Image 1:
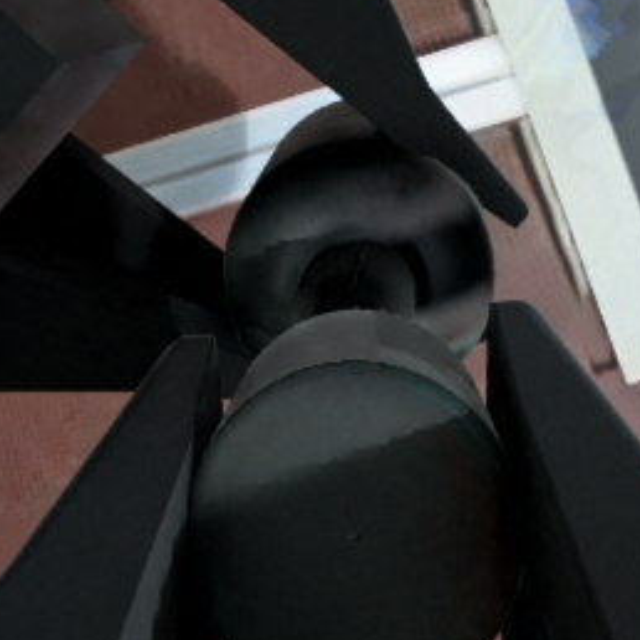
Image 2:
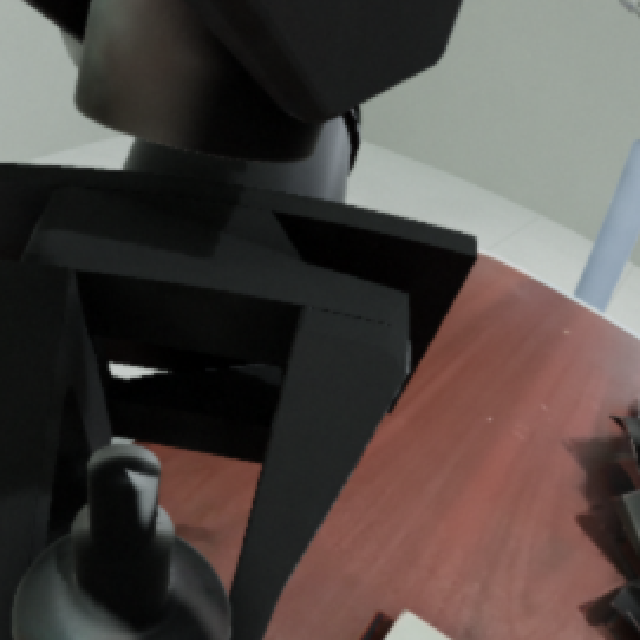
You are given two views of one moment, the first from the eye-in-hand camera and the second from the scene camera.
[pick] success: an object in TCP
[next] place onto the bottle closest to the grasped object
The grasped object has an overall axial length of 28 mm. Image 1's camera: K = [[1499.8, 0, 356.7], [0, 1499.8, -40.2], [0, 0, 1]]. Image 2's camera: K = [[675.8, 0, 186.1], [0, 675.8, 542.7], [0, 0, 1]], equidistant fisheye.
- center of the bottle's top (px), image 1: [347, 345]
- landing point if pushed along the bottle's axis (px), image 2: [168, 472]
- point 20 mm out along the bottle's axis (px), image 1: [336, 407]

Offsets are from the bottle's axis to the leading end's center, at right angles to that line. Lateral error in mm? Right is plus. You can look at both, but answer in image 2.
5.5 mm
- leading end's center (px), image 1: [357, 442]
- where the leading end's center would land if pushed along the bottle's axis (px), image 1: [376, 303]

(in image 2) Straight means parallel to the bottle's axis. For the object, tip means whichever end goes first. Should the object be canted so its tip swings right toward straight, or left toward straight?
Right

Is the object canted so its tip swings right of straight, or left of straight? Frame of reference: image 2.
Left
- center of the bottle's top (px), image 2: [123, 467]
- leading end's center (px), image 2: [194, 124]
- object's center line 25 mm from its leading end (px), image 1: [355, 524]

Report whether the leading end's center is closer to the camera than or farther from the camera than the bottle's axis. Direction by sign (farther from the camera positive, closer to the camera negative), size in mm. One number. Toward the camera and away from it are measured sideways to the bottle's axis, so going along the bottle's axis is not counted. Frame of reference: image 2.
-0.5

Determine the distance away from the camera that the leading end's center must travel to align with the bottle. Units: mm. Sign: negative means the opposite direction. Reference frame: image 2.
+0.5
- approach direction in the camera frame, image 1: [0.05, -0.03, 1.00]
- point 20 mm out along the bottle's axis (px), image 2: [124, 328]
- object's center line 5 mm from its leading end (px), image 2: [208, 70]

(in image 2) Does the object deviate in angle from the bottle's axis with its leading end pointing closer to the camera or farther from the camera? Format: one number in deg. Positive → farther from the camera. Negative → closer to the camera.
-2.1

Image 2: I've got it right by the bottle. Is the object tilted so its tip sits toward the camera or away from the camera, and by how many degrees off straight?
Tip toward the camera, 2.1°
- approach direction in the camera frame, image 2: [-0.07, 0.63, 0.77]

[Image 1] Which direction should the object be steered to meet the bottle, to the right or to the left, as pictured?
It should be steered to the left.

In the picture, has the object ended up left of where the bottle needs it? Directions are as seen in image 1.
No
